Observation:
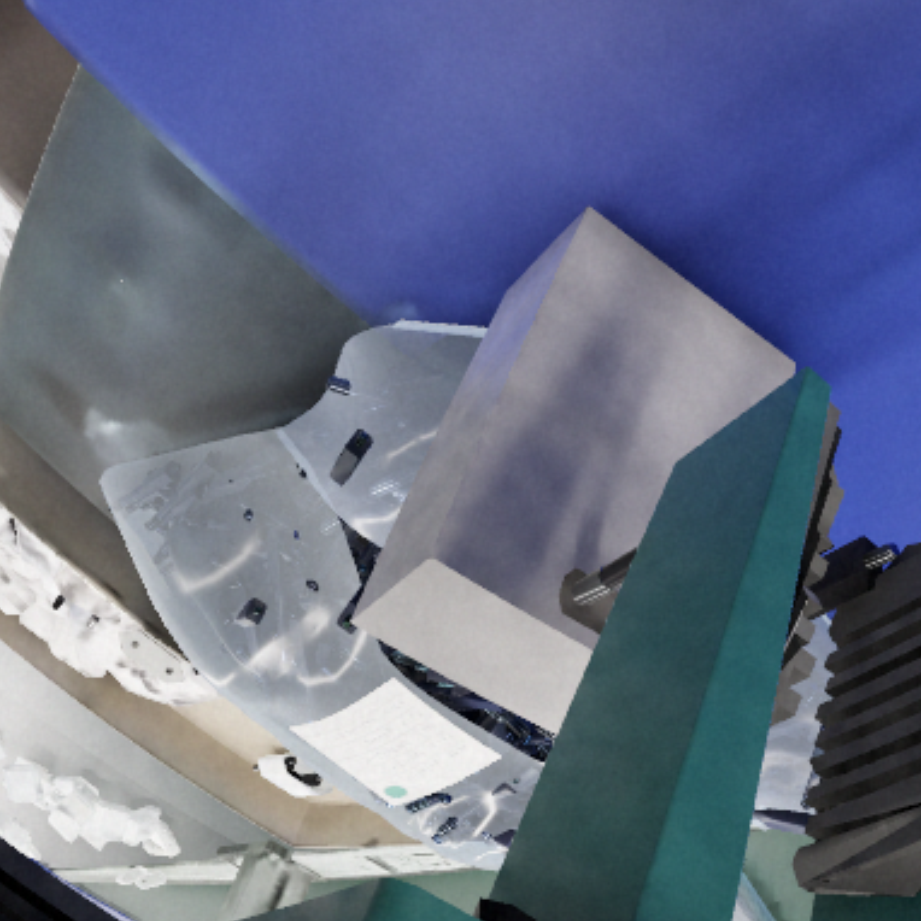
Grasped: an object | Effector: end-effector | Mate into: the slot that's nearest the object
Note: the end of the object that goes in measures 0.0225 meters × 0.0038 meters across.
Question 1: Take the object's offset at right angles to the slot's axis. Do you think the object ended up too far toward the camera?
Yes
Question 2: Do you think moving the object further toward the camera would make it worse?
Yes
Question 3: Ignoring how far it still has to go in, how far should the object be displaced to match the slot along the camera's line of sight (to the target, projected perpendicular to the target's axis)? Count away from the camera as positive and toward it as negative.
+3.9 mm
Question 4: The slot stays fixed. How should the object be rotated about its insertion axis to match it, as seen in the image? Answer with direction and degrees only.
counterclockwise 6 degrees
